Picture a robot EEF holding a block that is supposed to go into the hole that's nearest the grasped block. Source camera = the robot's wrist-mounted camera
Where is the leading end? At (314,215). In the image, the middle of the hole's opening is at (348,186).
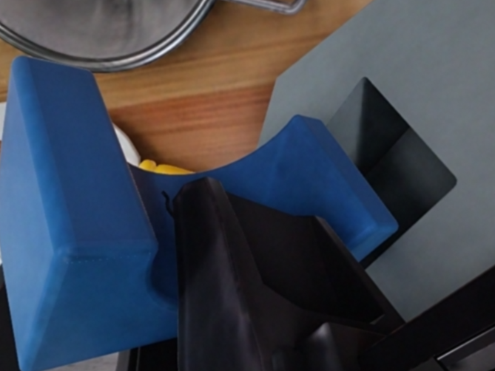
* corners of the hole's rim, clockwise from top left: (364,74), (463,181), (333,298), (277,189)
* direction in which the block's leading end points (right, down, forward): [0.75, -0.05, 0.65]
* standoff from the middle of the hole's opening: 3.3 mm
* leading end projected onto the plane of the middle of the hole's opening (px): (325,217)
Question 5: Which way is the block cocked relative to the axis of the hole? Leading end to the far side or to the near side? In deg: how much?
9° to the far side
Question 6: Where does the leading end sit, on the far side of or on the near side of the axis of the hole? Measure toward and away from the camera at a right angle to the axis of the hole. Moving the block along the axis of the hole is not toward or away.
far side
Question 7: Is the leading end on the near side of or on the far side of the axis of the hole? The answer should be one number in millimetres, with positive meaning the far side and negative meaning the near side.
4.5
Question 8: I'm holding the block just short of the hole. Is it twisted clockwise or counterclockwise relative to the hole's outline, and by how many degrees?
Clockwise, 3 degrees.
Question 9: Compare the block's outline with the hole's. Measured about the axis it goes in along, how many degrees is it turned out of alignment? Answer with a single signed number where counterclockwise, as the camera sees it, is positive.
-3 degrees
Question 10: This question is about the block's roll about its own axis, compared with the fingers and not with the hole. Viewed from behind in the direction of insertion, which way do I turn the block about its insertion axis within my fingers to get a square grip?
Anticlockwise
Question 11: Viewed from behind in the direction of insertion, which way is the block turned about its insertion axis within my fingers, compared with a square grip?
Clockwise
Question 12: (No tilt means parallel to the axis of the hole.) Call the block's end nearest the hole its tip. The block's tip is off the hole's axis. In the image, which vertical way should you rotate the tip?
Down
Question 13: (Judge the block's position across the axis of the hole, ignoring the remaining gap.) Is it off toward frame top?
No
